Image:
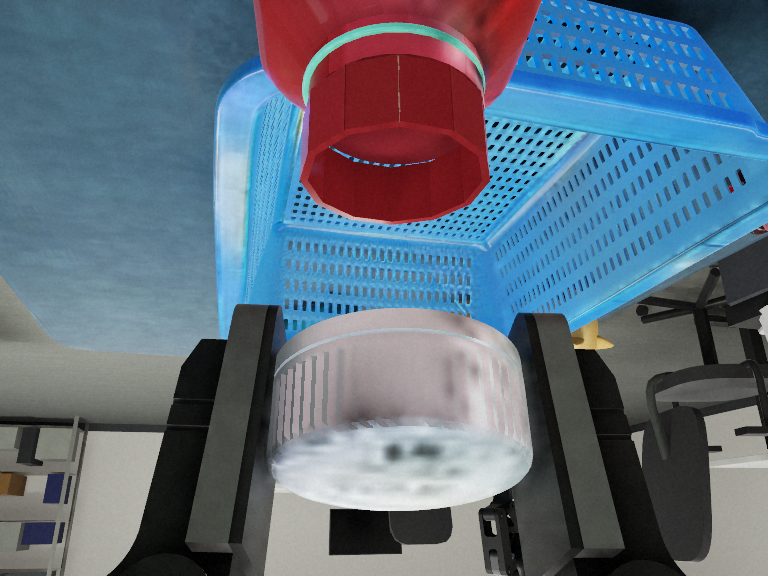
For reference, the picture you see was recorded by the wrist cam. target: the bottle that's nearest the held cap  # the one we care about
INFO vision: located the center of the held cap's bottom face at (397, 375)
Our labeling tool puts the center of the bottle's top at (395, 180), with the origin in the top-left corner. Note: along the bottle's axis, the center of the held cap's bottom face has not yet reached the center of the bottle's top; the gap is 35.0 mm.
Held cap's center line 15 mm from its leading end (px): (399, 465)
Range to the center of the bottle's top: 10.9 cm
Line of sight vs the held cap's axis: 63 deg
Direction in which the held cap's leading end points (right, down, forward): [-0.01, -0.81, 0.58]
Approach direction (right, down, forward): [-0.01, -0.93, 0.36]
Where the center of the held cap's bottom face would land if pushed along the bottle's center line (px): (393, 190)
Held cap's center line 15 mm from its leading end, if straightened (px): (398, 470)

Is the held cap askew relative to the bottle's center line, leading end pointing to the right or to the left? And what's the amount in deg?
0 deg

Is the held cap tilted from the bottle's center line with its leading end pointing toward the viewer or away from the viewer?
Away

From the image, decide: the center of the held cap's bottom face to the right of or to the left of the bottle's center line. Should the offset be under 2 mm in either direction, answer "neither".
neither

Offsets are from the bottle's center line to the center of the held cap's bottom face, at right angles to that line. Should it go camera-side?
Yes.

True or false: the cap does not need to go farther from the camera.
True
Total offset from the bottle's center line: 3.2 mm
